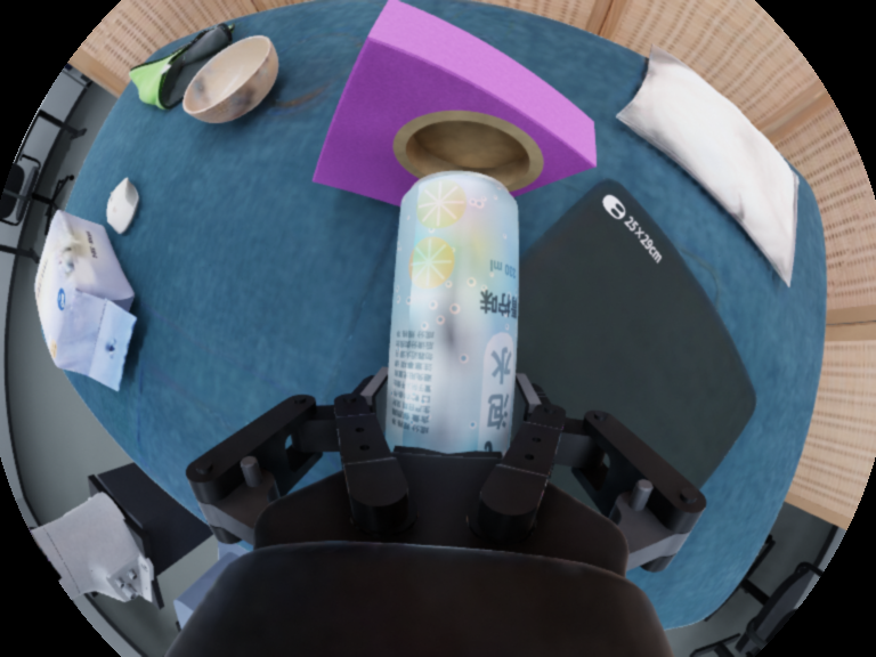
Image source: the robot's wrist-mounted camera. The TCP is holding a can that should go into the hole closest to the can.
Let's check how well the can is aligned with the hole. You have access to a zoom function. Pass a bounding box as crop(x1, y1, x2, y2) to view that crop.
crop(160, 70, 670, 580)
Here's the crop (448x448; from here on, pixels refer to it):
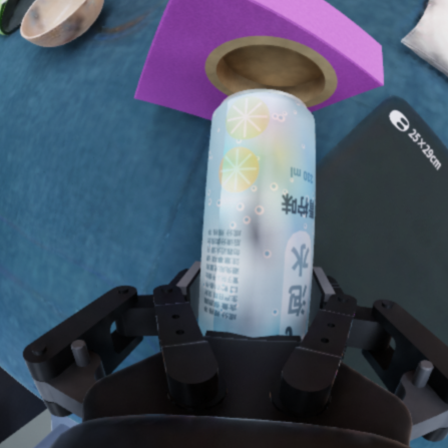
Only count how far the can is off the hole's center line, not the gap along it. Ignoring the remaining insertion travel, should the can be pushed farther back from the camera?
No.
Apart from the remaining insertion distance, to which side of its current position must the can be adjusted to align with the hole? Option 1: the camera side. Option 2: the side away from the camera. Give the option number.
1
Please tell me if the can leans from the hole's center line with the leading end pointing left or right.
left
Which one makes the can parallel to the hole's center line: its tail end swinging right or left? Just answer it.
left
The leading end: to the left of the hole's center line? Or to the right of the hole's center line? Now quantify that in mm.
0.7 mm left
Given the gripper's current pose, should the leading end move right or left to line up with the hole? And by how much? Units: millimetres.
0.7 mm right
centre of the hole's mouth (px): [270, 79]
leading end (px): [263, 111]
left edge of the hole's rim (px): [215, 72]
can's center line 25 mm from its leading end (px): [261, 152]
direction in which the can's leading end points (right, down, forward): [0.06, -1.00, 0.06]
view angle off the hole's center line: 57 degrees
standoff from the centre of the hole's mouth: 19.0 mm
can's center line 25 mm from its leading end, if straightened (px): [256, 152]
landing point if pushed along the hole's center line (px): [268, 83]
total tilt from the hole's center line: 6 degrees
